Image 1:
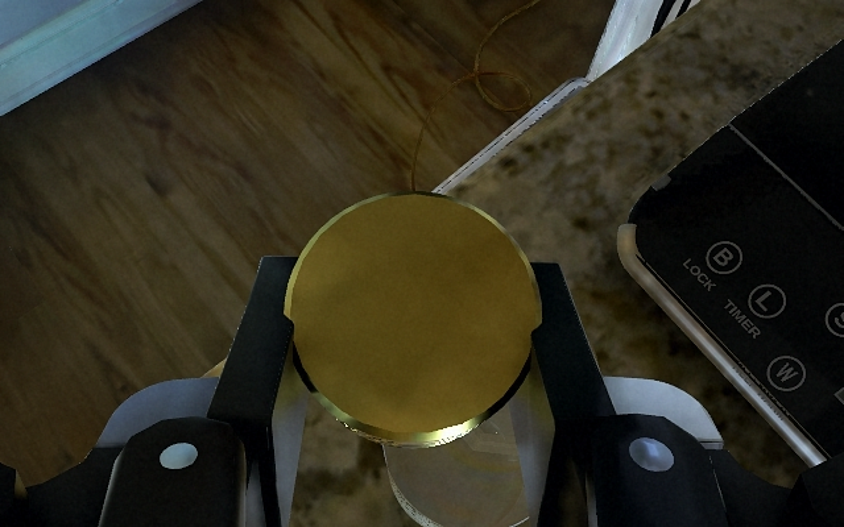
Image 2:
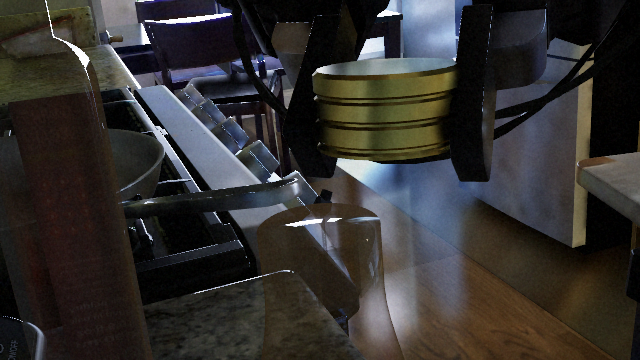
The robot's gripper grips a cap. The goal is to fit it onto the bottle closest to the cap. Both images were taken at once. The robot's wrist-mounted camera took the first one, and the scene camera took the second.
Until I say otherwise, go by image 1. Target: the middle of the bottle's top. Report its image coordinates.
(515, 371)
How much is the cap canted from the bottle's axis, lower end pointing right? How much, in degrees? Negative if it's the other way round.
0
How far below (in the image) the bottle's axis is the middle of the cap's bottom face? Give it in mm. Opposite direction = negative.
0
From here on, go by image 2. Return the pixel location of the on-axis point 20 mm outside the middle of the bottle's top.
(311, 153)
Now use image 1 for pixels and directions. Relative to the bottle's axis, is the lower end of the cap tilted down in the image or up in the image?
Up
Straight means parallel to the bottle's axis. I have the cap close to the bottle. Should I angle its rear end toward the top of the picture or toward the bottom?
Top
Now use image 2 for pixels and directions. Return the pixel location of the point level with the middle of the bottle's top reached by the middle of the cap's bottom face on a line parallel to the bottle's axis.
(393, 231)
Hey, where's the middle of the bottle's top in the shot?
(318, 226)
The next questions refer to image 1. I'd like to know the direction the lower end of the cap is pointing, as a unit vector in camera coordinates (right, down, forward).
[-0.03, 0.31, 0.95]
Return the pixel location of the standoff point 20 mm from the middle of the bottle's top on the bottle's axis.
(534, 342)
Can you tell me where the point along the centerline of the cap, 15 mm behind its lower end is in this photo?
(413, 313)
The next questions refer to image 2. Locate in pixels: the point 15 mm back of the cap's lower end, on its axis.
(386, 80)
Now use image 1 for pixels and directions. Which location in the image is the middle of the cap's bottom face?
(411, 336)
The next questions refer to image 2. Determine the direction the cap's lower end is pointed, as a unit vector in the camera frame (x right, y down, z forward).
[0.06, 0.96, 0.26]
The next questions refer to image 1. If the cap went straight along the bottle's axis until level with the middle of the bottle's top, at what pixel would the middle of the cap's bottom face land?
(410, 370)
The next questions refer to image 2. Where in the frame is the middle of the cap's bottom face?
(389, 143)
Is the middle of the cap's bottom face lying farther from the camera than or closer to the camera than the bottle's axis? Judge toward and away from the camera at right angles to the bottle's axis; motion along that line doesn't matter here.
Closer
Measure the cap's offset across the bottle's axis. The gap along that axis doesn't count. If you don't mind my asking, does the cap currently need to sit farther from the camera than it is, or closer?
farther
